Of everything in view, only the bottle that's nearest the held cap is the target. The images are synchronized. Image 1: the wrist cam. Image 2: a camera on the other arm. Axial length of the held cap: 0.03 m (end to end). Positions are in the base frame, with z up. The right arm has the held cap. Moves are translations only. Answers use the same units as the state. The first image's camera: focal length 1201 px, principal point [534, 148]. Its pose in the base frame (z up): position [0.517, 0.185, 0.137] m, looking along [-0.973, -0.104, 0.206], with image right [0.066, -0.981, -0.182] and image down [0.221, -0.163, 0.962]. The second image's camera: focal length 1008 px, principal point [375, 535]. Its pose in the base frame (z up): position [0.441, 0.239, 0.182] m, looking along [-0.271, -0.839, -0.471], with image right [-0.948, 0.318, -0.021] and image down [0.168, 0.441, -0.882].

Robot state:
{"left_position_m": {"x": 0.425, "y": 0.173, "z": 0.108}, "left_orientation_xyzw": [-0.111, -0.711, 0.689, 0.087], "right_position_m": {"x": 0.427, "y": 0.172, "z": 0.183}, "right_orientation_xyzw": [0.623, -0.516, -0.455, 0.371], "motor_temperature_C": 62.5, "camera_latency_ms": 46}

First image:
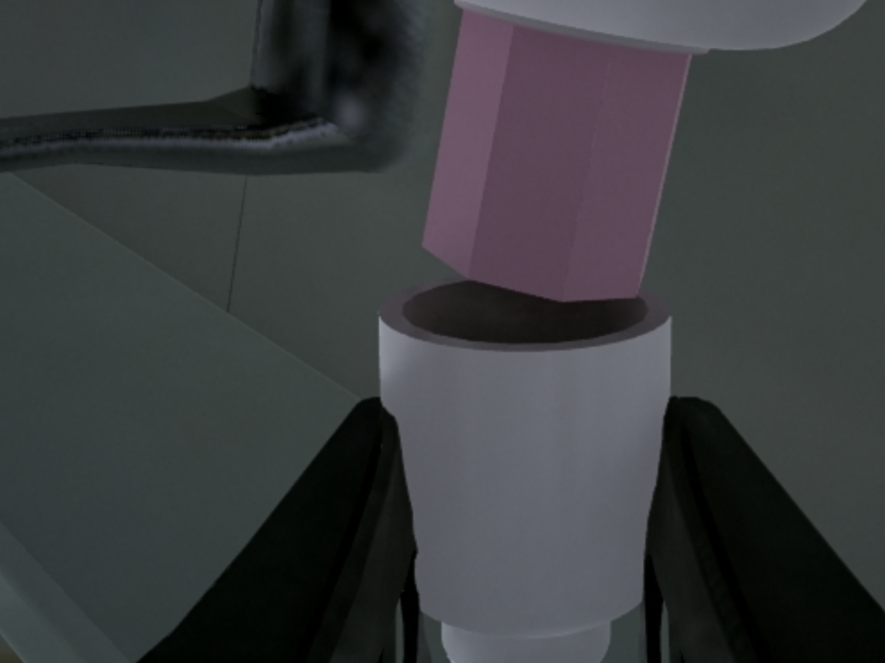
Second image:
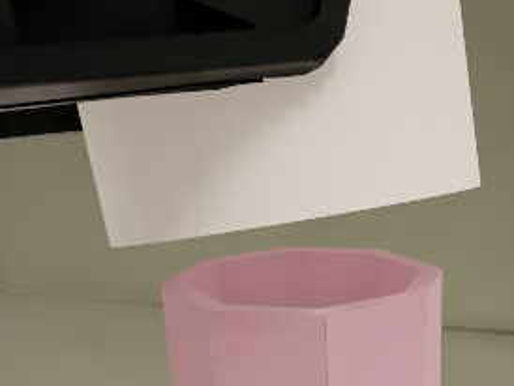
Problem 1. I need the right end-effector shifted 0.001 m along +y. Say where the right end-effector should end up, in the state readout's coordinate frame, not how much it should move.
{"x": 0.427, "y": 0.173, "z": 0.183}

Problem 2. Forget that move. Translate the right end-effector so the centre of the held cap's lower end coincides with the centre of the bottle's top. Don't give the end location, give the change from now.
{"x": 0.000, "y": 0.000, "z": -0.004}

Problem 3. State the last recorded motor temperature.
62.5 C
